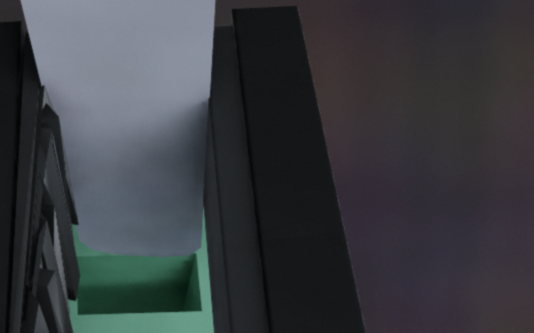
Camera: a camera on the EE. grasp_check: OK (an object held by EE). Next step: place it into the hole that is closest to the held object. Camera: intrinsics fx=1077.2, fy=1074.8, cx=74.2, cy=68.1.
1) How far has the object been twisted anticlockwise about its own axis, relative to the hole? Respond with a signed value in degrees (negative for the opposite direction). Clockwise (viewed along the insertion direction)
-7
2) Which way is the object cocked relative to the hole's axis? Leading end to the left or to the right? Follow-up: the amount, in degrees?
right, 4°
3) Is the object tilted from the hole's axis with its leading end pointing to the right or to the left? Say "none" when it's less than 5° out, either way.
none
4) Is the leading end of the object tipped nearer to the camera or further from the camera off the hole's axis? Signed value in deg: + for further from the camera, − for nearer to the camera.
5
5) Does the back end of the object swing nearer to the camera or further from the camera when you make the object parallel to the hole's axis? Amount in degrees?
further, 5°
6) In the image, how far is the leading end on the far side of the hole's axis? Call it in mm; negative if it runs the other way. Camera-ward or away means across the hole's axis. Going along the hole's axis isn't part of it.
0.4
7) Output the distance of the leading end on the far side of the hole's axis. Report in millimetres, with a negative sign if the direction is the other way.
0.4
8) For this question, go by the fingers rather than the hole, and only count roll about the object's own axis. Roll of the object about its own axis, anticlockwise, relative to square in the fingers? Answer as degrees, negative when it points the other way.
-6
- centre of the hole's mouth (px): (138, 283)
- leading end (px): (142, 232)
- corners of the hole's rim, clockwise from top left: (75, 256), (196, 253), (202, 311), (77, 314)
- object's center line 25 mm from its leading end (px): (136, 160)
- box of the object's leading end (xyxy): [92, 206, 191, 258]
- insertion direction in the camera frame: [0.00, 0.54, 0.84]
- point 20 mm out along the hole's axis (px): (144, 228)
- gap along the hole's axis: 18.0 mm
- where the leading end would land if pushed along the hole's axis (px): (136, 280)
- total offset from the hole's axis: 0.5 mm
